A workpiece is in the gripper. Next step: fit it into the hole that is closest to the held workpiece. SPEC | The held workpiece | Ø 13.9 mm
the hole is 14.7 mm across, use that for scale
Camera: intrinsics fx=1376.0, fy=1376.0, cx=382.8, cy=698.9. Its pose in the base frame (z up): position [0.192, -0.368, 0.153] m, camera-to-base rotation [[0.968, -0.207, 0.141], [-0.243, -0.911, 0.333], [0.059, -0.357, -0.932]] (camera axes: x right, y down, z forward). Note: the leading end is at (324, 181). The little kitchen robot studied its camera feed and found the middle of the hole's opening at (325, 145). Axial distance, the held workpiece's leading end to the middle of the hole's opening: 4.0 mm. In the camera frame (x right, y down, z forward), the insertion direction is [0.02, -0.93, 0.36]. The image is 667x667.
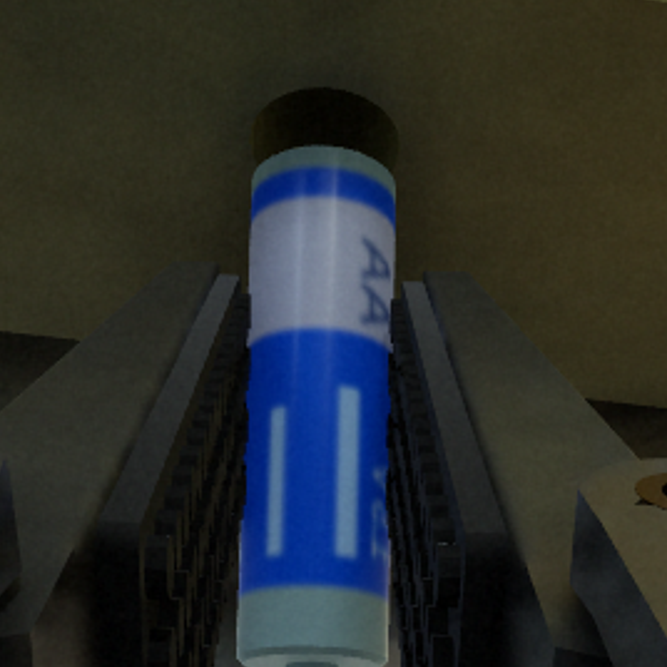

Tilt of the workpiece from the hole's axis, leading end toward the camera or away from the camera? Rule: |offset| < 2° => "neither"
toward
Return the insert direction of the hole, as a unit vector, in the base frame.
[0.26, 0.97, 0.00]
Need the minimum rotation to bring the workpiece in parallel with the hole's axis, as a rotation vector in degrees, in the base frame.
[-12, 3, -1]
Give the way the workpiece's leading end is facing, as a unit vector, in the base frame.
[0.24, 0.95, 0.22]
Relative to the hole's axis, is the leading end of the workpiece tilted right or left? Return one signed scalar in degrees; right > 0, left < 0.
-1
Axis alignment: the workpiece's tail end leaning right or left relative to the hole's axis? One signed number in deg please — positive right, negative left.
1
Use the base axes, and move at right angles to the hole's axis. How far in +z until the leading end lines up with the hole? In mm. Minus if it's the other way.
0.4
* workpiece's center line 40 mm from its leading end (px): (314, 581)
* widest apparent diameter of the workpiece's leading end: 144 px
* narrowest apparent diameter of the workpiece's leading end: 74 px
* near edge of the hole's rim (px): (327, 87)
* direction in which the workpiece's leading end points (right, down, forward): [0.02, -0.99, 0.15]
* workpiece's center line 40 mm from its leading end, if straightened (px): (308, 547)
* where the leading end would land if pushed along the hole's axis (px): (325, 148)
